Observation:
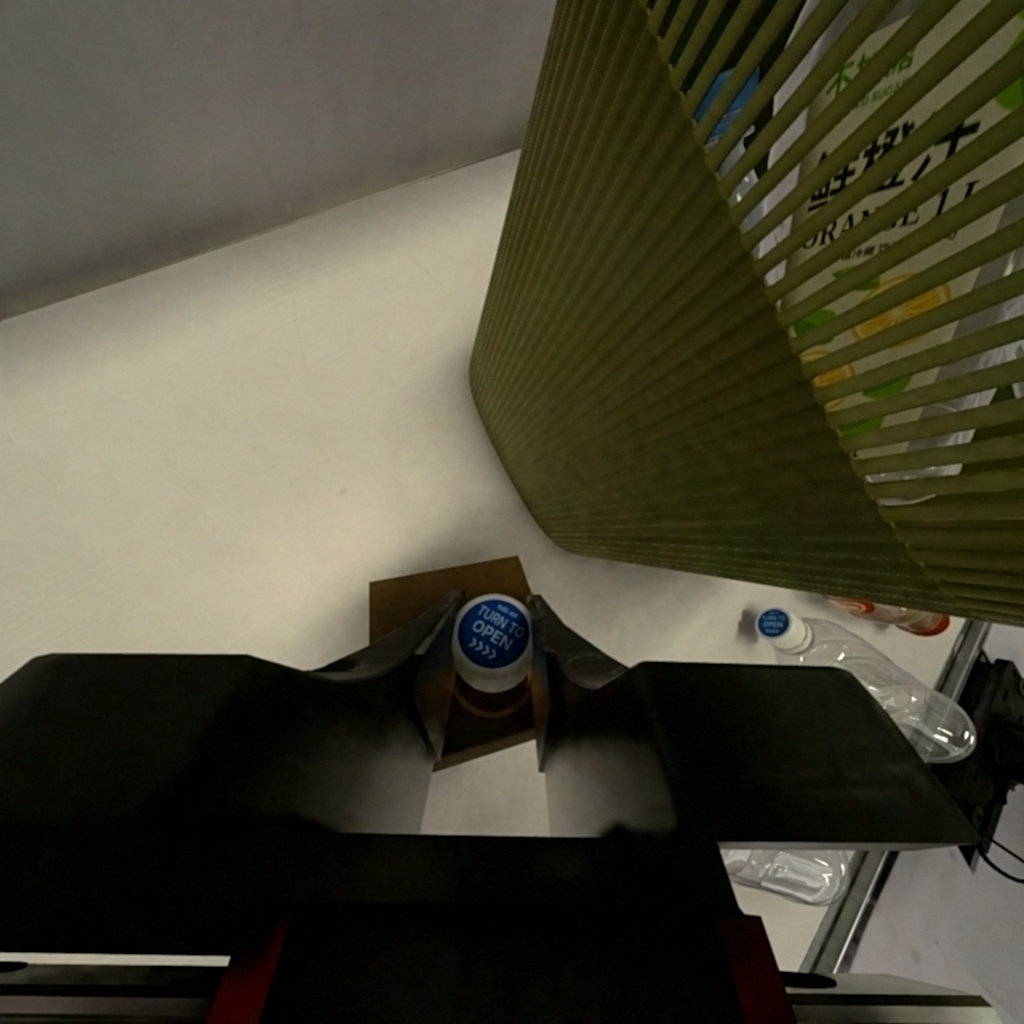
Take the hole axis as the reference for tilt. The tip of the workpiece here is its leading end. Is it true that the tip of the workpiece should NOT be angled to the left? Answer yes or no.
no
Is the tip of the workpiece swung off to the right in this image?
Yes.
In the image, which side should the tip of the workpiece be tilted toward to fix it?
Left
